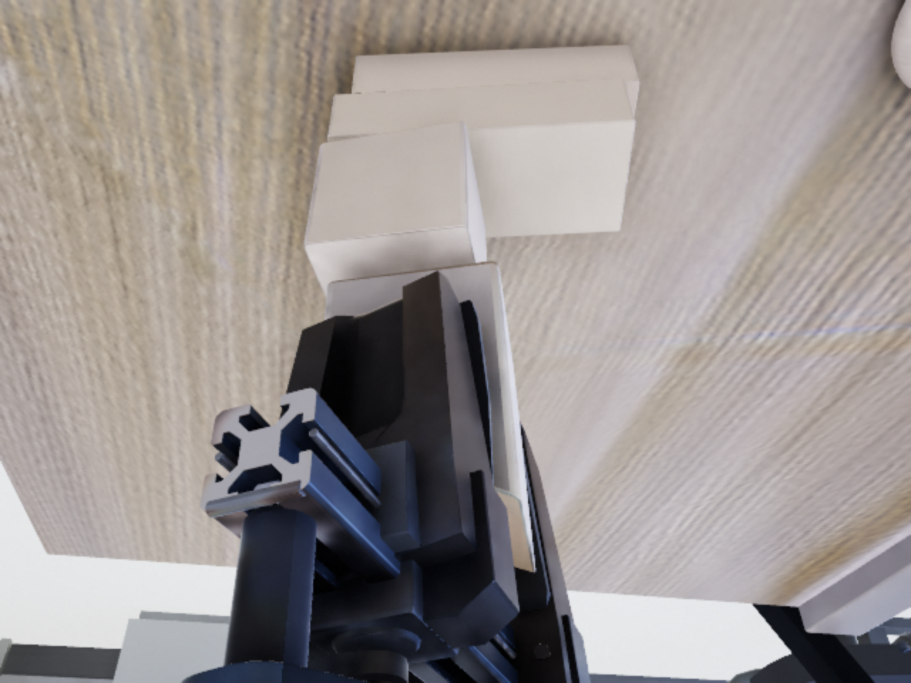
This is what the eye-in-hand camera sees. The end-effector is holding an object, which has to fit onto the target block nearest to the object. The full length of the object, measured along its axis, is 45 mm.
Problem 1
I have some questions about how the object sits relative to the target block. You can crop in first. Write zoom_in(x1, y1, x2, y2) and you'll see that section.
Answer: zoom_in(190, 110, 590, 510)
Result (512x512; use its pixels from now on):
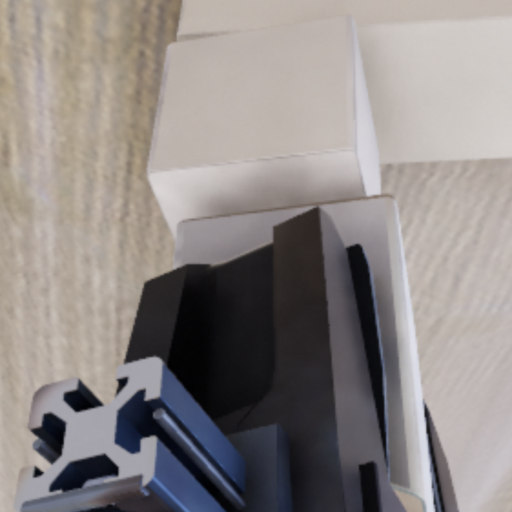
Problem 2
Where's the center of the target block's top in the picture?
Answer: (273, 235)
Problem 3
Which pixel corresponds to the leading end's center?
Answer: (301, 277)
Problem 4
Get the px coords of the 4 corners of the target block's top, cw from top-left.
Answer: (143, 171), (357, 144), (386, 291), (203, 311)
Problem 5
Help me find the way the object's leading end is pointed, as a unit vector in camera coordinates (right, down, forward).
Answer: [-0.03, -0.76, 0.64]
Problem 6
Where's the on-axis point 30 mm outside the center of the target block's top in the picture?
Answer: (265, 413)
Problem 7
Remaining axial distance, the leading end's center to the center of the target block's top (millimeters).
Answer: 4.8 mm
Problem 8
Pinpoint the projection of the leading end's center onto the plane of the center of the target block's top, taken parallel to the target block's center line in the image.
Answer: (301, 252)
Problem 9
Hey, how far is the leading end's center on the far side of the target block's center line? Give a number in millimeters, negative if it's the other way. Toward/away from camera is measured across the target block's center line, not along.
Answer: 3.5
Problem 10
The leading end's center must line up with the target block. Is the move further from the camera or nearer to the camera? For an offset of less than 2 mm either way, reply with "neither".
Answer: Nearer
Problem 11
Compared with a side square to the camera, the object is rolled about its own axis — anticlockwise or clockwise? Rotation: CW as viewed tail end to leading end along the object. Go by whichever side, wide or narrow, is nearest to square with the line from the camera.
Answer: Anticlockwise
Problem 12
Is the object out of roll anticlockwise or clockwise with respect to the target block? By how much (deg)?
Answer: 1 degree clockwise
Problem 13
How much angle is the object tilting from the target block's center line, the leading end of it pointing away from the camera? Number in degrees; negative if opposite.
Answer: 1
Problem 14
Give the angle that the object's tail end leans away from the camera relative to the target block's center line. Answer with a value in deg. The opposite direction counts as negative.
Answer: -1
